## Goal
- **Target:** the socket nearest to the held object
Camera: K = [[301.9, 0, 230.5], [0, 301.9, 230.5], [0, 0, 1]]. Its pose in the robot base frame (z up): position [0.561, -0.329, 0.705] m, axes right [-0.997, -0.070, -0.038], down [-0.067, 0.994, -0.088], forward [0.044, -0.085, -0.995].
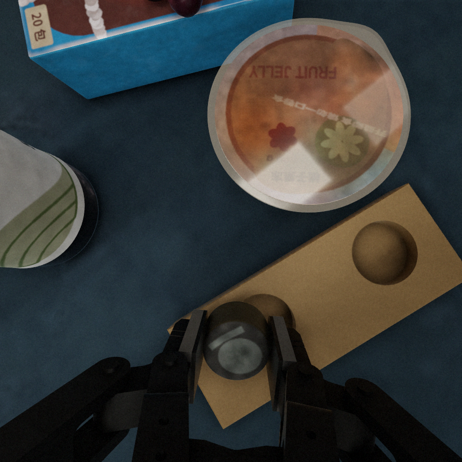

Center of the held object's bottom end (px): [236, 330]
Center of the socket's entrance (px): [263, 326]
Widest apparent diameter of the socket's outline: 67 px
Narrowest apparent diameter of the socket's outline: 65 px
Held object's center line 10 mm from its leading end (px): [236, 341]
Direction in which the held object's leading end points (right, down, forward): [0.04, -0.21, 0.98]

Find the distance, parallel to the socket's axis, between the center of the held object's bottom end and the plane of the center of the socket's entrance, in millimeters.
Unclear from nearly end-on: probably 10 to 28 mm. A look from the side would help.
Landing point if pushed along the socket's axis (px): [237, 323]

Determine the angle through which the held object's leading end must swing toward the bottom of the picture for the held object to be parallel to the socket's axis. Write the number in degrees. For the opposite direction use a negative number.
17

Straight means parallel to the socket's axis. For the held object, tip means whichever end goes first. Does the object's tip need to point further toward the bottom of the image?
Yes

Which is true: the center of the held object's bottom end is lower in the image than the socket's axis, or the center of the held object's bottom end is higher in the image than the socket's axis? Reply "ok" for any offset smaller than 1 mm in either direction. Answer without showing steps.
Higher

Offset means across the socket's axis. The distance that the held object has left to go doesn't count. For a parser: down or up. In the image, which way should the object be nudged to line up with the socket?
down

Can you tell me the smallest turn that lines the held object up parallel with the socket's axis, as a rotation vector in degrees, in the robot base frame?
[17, 1, 0]

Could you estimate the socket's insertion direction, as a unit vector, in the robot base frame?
[0.00, 0.00, -1.00]

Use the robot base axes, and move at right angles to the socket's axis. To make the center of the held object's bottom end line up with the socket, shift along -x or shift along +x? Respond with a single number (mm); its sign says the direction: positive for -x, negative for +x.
14

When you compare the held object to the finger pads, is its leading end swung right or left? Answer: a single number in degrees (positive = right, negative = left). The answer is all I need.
0
